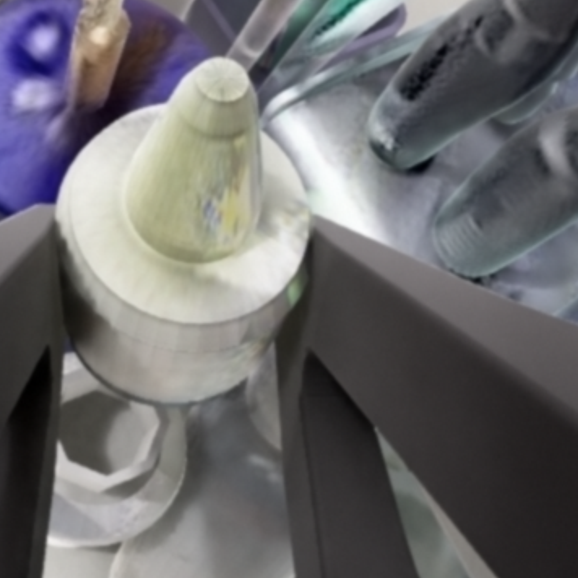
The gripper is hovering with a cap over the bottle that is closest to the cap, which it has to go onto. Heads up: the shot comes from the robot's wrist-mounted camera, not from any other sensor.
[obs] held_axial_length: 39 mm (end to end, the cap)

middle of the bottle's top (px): [105, 422]
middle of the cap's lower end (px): [166, 305]
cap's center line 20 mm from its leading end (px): [183, 214]
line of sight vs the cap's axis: 23°
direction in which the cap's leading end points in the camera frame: [-0.09, 0.44, 0.89]
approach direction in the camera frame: [-0.18, 0.33, 0.93]

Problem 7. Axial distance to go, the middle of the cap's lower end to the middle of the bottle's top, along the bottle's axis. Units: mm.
Can't tell exactly from nearly end-on: about 28 to 41 mm. A side view would help.
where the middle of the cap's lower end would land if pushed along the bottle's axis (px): [130, 366]
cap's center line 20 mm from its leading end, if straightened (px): [203, 240]
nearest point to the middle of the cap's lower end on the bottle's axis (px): [132, 381]

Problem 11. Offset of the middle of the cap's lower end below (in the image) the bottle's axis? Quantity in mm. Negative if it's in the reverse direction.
-8.2

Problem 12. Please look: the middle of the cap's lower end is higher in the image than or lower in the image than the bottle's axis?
higher

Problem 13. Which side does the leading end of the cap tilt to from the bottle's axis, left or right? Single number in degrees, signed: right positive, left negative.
5

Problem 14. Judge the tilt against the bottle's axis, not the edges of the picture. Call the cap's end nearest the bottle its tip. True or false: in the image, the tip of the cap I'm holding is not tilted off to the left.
True

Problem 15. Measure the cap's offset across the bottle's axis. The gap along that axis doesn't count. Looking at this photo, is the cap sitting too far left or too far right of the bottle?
It's sitting too far right.

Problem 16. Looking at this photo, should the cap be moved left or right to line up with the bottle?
It should be moved left.

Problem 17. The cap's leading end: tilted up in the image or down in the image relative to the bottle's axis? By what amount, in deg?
7° down

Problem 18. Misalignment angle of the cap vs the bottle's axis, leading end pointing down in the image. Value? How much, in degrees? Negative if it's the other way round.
7

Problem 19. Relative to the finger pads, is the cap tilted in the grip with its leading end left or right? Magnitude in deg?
1° left
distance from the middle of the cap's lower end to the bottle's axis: 8.9 mm
